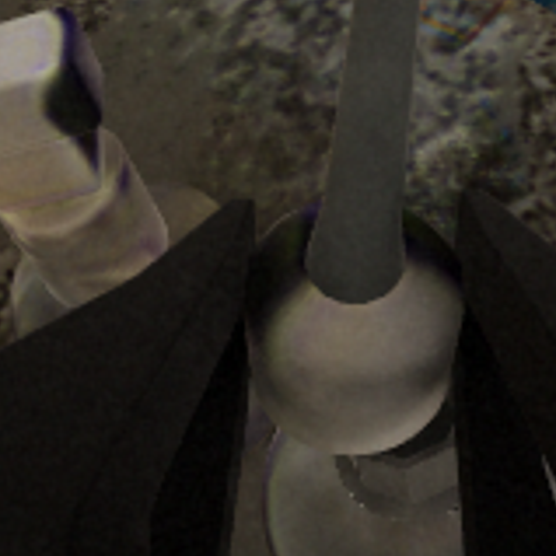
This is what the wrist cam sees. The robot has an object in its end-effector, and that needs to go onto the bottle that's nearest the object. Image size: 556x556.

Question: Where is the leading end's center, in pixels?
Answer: (350, 363)
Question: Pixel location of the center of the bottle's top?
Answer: (401, 401)
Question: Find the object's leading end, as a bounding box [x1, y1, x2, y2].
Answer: [250, 279, 449, 455]
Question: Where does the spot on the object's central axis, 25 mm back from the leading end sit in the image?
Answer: (356, 252)
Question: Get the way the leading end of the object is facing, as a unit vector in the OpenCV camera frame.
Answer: [-0.01, 0.49, 0.87]
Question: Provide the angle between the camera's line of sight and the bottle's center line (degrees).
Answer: 25.2
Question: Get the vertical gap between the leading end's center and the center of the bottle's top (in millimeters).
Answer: 16.9
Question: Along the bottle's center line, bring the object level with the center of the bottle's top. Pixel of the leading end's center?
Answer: (368, 417)
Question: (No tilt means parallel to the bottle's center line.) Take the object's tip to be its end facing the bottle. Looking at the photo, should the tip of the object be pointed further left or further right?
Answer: It should be pointed further right.
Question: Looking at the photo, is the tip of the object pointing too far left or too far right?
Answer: It's pointing too far left.
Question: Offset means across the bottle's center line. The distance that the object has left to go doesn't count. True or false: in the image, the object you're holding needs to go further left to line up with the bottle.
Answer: False
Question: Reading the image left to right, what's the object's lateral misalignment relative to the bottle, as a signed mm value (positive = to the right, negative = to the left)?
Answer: -5.0 mm
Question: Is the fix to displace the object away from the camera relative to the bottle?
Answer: Yes
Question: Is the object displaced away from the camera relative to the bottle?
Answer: No
